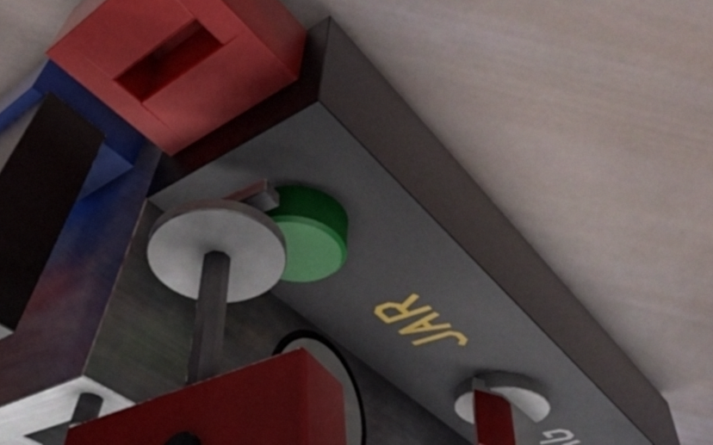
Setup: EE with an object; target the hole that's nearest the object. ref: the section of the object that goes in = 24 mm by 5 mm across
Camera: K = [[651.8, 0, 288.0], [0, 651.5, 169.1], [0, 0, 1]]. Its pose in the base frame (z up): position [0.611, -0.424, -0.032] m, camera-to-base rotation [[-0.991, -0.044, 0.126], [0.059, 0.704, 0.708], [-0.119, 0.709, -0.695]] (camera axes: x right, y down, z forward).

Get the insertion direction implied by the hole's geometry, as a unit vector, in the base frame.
[0.00, 0.00, -1.00]
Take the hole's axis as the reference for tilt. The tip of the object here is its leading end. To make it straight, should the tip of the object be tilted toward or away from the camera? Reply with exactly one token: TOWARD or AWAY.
TOWARD
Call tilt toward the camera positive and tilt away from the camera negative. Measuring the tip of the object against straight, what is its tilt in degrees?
-7°
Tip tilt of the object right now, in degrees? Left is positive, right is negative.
+4°
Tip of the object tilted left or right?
Left
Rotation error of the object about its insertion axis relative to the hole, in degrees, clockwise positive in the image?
+9
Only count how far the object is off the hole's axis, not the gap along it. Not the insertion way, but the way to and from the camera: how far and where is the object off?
7.9 mm too far from the camera
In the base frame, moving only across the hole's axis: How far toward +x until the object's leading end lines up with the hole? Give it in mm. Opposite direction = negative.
15.9
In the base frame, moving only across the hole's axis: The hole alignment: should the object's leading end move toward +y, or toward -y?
-y
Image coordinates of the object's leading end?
(223, 203)
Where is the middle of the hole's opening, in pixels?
(165, 63)
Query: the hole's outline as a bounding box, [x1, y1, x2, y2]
[114, 19, 221, 102]
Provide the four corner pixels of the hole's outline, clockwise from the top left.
(114, 80), (195, 19), (221, 44), (140, 102)
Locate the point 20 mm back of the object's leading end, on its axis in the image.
(214, 280)
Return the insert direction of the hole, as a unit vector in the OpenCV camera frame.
[0.12, -0.71, 0.69]
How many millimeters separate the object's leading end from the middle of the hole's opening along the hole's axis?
26.4 mm
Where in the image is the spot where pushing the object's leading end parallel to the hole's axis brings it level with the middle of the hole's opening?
(245, 118)
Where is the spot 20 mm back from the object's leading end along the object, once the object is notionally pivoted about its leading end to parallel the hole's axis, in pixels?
(202, 285)
